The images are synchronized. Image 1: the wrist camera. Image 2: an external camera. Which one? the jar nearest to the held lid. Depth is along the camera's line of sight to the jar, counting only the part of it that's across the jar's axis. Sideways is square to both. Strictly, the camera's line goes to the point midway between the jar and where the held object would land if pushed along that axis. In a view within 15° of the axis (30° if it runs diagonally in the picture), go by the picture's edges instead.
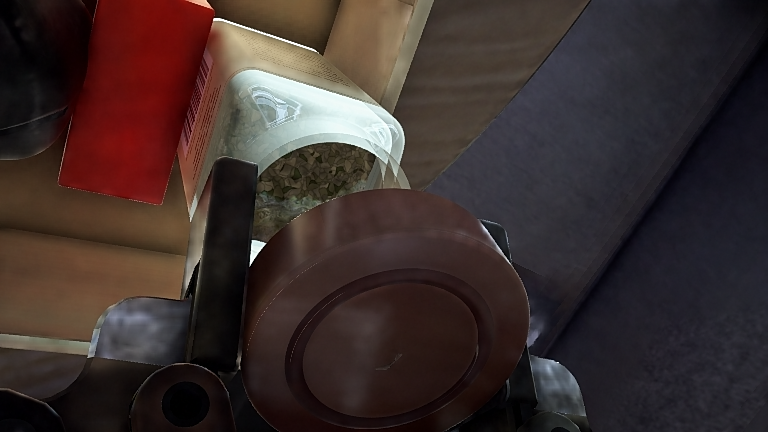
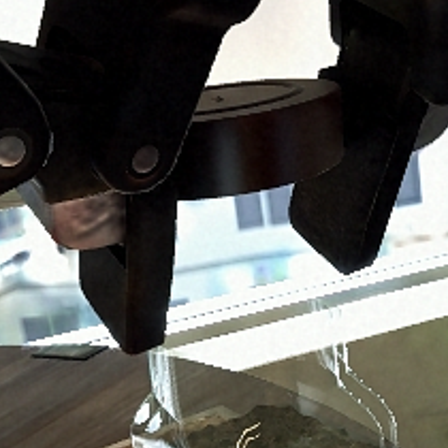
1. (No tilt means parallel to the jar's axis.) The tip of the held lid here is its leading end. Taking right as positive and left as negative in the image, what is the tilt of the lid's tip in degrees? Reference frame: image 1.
8°

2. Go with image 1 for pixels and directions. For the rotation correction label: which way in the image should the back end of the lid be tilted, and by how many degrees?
Right, 8°

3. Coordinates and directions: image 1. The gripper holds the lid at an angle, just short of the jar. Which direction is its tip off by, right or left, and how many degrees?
Right, 8 degrees

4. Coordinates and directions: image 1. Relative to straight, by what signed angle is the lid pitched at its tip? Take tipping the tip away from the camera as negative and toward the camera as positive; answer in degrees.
+3°

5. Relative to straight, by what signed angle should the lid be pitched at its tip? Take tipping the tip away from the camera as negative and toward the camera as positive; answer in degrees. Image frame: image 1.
-3°

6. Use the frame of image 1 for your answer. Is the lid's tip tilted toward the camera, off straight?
Yes.

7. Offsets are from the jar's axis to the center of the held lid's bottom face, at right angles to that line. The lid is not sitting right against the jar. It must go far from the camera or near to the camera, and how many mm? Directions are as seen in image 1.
Near to the camera, by 0.7 mm.

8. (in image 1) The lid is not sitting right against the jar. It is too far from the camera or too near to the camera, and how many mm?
Too far from the camera, by 0.7 mm.
